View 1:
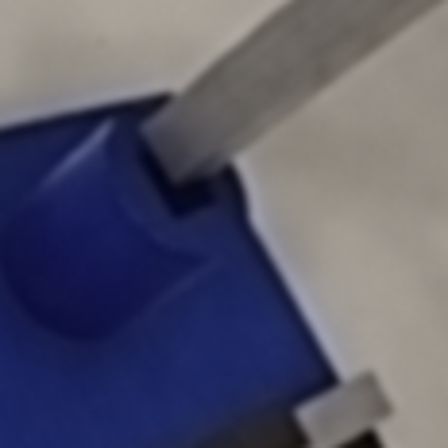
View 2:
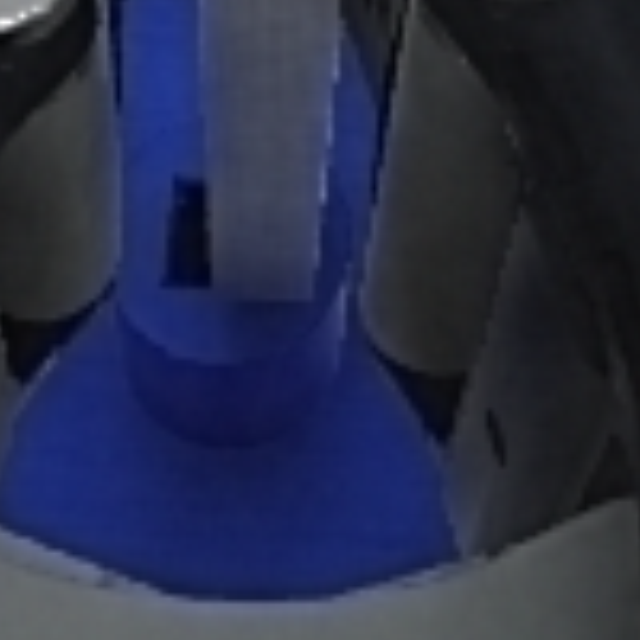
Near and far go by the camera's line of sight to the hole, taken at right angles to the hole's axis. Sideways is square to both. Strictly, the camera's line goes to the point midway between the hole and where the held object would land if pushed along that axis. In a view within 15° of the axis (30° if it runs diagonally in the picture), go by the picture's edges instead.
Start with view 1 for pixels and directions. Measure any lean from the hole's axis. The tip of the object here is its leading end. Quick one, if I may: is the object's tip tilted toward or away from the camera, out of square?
Toward
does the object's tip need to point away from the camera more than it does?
yes
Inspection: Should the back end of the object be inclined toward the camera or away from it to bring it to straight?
The back end should be inclined 2° toward the camera.
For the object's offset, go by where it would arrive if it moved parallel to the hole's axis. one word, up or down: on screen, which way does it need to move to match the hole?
down
